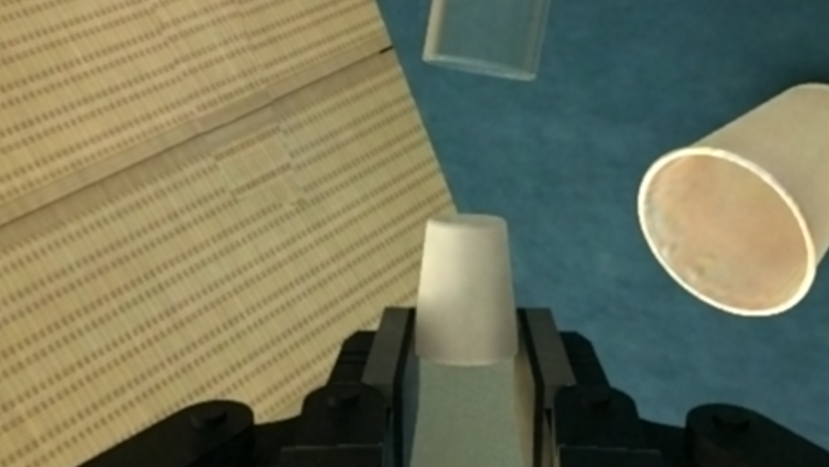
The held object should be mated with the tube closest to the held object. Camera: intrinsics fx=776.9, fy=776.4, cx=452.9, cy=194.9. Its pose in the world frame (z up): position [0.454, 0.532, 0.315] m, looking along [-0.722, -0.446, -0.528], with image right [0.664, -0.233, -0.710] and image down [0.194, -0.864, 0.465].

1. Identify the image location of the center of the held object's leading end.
(466, 218)
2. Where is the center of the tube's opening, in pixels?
(479, 70)
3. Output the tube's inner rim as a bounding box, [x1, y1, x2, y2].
[429, 60, 529, 79]
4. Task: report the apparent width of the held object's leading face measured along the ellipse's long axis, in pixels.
79
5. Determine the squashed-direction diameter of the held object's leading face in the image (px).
10
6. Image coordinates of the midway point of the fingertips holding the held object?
(466, 366)
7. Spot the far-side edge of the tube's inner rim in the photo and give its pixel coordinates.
(478, 73)
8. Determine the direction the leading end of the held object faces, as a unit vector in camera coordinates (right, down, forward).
[0.01, -1.00, -0.10]
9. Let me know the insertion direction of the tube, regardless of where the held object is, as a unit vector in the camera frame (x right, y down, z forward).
[0.17, -0.98, -0.10]
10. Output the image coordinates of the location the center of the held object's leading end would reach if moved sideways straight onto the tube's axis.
(452, 219)
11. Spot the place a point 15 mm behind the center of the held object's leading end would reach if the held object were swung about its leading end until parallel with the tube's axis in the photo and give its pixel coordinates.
(453, 293)
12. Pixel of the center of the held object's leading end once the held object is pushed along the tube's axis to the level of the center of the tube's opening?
(492, 74)
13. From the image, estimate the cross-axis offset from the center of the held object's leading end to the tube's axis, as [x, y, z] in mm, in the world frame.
[1.8, 2.8, 4.6]
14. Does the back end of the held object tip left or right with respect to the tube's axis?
right
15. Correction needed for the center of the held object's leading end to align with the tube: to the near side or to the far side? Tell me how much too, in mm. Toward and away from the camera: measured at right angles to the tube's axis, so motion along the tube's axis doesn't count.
Can't tell exactly from this view: somewhere between 15.0 mm to the near side and 7.0 mm to the far side. A closer look or another angle would help.
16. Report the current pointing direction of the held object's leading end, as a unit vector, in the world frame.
[-0.12, 0.90, -0.42]
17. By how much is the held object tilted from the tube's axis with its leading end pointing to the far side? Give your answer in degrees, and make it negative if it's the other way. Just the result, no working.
0.0
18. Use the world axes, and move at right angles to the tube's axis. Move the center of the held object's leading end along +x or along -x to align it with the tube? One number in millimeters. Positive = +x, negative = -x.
+1.8
